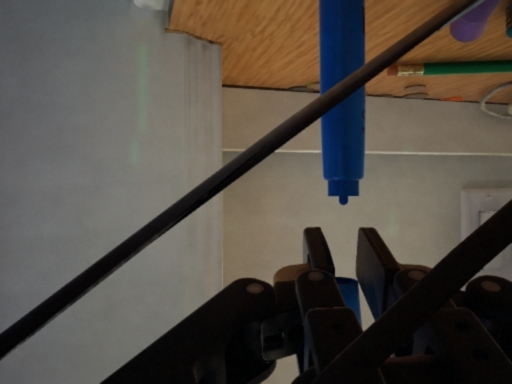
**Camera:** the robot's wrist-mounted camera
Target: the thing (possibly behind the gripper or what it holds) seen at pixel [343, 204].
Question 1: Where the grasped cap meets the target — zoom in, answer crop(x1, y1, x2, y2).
crop(260, 190, 400, 330)
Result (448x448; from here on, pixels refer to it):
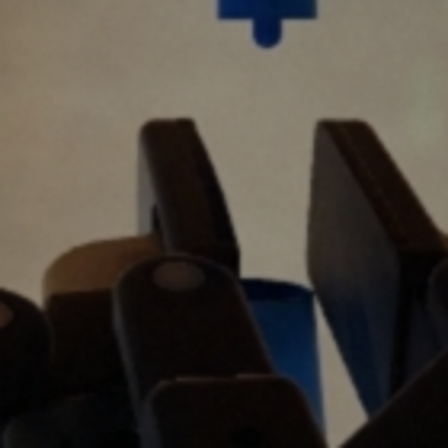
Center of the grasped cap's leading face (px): (253, 289)
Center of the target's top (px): (267, 46)
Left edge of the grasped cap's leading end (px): (193, 287)
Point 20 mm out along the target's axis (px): (269, 206)
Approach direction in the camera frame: [-0.01, -1.00, 0.01]
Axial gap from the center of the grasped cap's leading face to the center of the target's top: 29.6 mm
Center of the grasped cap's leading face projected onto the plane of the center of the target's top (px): (251, 47)
